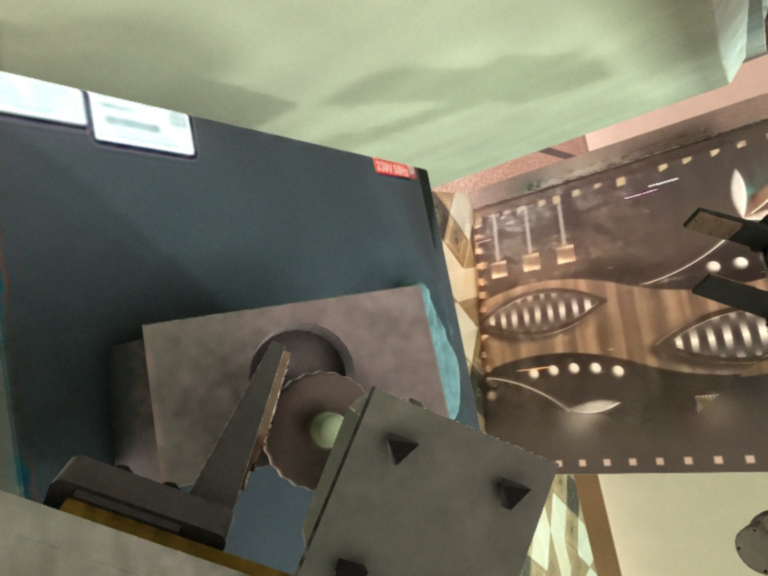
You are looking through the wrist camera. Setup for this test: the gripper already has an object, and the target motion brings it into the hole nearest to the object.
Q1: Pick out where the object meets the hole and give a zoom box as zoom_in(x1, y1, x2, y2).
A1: zoom_in(50, 146, 480, 576)
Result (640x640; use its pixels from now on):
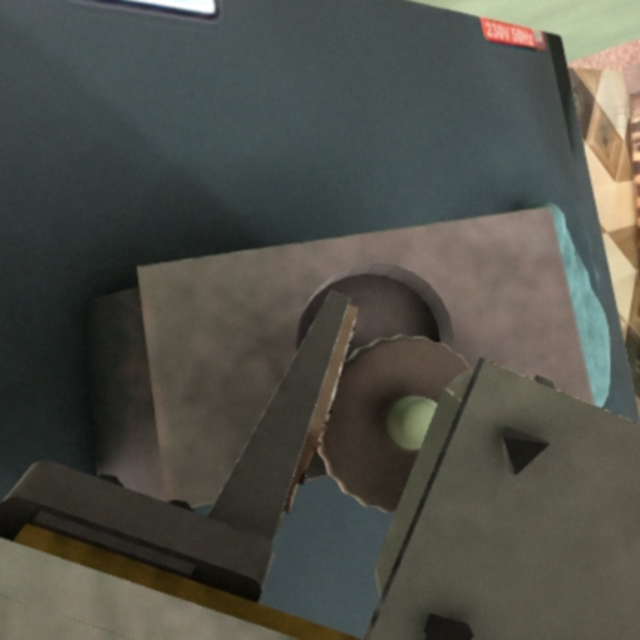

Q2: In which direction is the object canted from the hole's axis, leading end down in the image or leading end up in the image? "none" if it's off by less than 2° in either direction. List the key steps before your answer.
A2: Leading end at (400,421)
20 mm back along its center line: (418,422)
If it were straight, that would be at (417,421)
The difference has a component of 1.4 px down in the image
At about 5.44 px/mm, that's 1.4 / 5.44 = 0.3 mm
Its tail end leans asin(0.3 / 20) = 1° that way, so its leading end points up in the image
Answer: none

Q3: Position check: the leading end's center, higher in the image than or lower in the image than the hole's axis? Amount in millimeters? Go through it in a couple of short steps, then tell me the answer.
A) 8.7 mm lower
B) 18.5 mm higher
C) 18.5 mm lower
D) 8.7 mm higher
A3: Leading end at (400,421), hole at (377,340)
Gap along the axis ≈ 15.2 mm
Pushed straight in, it lands at (389,422)
Its miss has a component of 81.5 px down in the image
Scale that way ≈ 4.41 px/mm
Offset = 81.5 / 4.41 = 18.5 mm
Answer: C

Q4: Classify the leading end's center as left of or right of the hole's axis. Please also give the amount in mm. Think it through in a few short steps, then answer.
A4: Leading end at (400,421), hole at (377,340)
Gap along the axis ≈ 15.2 mm
Pushed straight in, it lands at (389,422)
Its miss has a component of 14.8 px right
Scale that way ≈ 4.32 px/mm
Offset = 14.8 / 4.32 = 3.4 mm
Answer: 3.4 mm right

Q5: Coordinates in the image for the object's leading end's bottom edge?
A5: (397,511)

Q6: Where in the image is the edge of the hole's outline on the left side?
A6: (296,338)

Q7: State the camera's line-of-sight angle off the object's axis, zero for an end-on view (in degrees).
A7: 10
